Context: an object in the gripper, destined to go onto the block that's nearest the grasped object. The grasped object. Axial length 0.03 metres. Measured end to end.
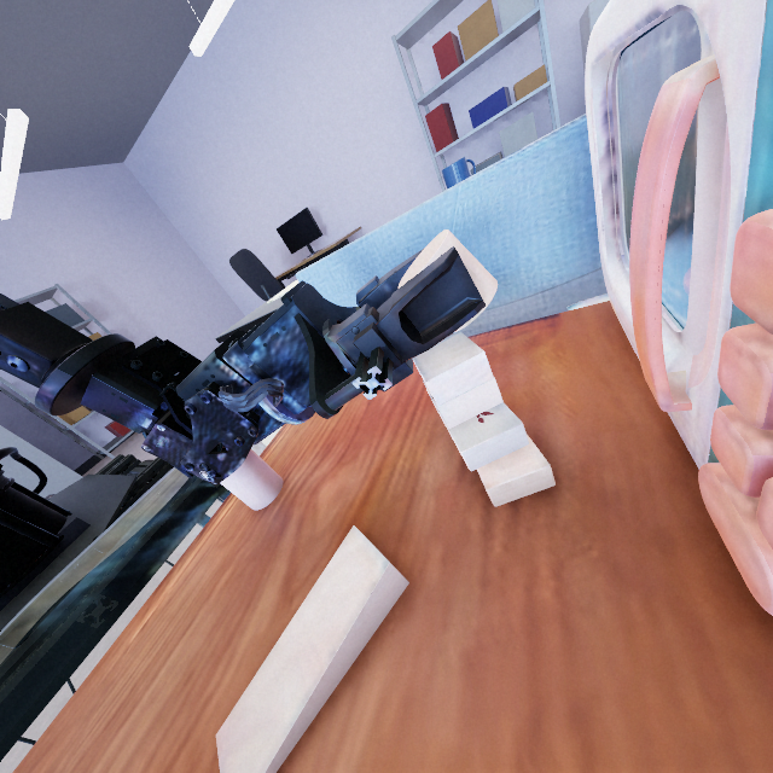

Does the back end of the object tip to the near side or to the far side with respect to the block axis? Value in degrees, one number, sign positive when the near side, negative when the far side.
-1
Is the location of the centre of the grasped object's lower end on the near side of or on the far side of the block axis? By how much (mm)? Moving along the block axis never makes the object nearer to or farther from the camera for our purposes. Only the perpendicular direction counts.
0 mm
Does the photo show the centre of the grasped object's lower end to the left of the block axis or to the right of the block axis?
Right
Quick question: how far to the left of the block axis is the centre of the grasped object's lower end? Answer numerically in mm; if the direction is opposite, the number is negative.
-19
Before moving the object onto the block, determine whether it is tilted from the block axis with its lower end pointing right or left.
Right
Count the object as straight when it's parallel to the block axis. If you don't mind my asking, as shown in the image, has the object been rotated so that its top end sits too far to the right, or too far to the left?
Its top end sits 23° too far to the left.
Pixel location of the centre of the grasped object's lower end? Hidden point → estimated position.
(469, 306)
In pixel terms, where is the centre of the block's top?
(444, 354)
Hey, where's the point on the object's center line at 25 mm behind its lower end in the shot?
(429, 267)
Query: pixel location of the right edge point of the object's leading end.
(496, 280)
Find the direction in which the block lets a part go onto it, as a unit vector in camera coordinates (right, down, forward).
[0.45, 0.75, 0.48]
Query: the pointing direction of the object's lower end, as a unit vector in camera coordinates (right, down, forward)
[0.77, 0.56, 0.32]
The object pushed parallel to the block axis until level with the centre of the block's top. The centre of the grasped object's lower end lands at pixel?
(481, 339)
